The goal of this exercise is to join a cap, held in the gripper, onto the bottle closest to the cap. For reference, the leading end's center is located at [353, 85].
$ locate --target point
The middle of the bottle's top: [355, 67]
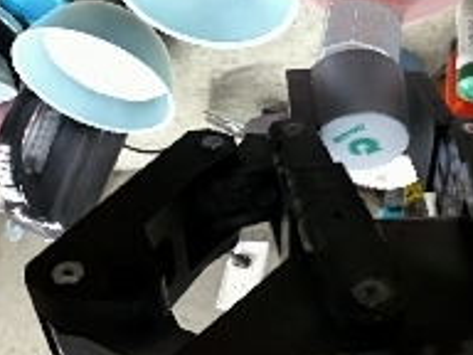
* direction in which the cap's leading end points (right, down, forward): [0.00, -0.75, 0.66]
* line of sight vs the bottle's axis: 52.8 degrees
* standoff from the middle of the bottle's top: 7.3 mm
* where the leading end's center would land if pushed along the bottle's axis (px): [355, 67]
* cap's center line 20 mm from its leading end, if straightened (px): [344, 139]
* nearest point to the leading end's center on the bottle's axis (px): [352, 85]
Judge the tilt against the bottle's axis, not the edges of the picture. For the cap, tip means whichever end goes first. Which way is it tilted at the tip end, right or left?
left
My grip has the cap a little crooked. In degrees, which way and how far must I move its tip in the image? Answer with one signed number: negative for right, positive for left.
-12.2°
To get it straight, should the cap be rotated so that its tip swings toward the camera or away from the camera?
Toward the camera
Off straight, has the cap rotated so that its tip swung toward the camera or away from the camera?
Away from the camera
